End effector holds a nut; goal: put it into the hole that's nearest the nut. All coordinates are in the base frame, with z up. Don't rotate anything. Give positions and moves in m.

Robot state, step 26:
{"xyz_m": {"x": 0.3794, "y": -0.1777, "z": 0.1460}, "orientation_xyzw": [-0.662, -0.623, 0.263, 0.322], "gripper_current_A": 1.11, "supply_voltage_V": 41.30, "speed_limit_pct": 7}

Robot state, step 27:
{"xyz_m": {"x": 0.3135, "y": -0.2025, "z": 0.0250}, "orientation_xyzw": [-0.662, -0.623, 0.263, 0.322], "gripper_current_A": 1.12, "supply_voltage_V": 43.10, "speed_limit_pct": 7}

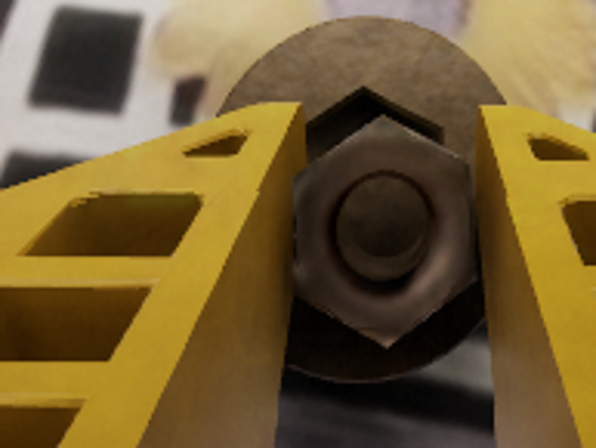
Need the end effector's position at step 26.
{"x": 0.3794, "y": -0.1777, "z": 0.1460}
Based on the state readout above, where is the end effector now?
{"x": 0.3135, "y": -0.2025, "z": 0.0250}
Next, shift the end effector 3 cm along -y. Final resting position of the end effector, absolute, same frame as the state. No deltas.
{"x": 0.3135, "y": -0.2325, "z": 0.0250}
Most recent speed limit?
7%
